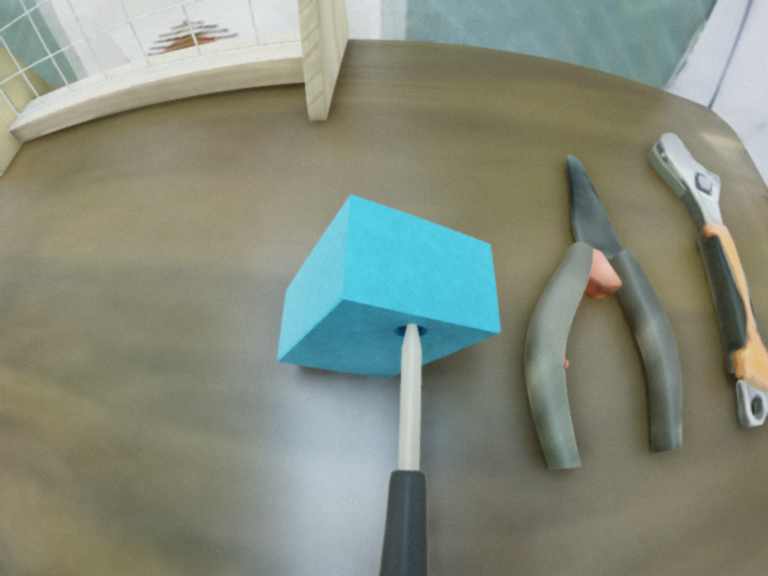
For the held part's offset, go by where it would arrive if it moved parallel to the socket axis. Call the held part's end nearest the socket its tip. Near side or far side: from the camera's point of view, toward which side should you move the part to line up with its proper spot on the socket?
Far side
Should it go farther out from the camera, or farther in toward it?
Farther out from the camera, 7 mm.
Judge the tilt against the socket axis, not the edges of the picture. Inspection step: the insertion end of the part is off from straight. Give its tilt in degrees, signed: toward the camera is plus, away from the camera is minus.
2°
